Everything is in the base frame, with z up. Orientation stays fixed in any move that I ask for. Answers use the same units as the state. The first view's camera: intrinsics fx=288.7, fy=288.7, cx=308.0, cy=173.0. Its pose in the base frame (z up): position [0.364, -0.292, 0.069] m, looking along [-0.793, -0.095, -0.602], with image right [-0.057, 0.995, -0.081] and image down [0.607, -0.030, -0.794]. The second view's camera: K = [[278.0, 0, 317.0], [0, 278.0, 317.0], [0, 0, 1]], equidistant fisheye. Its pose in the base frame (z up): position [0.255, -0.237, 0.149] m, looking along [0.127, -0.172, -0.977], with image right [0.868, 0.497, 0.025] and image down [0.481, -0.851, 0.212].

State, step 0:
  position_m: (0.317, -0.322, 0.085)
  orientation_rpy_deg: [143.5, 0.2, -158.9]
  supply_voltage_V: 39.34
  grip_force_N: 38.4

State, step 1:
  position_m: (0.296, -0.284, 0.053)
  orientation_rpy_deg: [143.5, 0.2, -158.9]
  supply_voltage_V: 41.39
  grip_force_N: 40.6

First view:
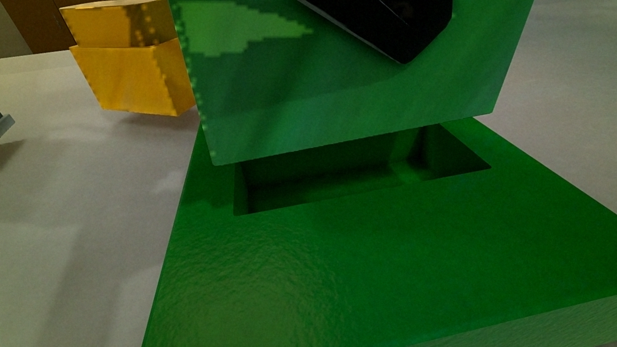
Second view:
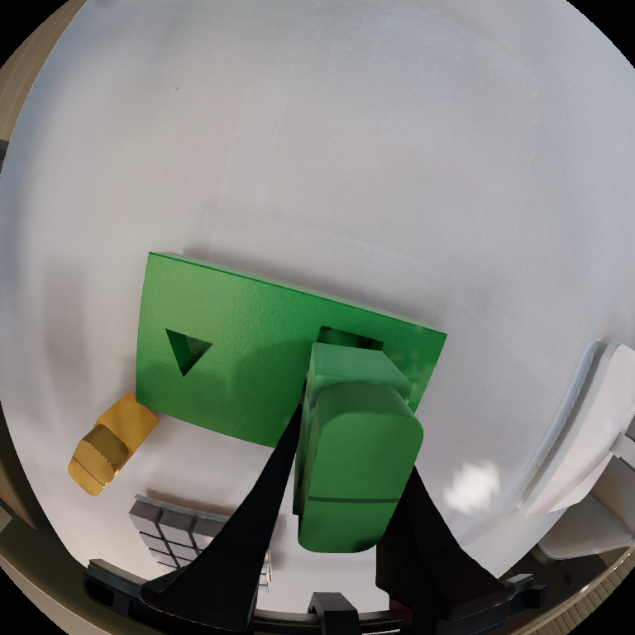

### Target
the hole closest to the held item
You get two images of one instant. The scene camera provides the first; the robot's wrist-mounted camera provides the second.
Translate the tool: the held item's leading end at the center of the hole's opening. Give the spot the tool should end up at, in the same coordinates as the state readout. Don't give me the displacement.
(0.295, -0.282, 0.038)

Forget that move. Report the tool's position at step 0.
(0.317, -0.322, 0.085)

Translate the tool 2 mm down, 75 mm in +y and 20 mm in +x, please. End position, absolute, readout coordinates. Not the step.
(0.316, -0.209, 0.051)
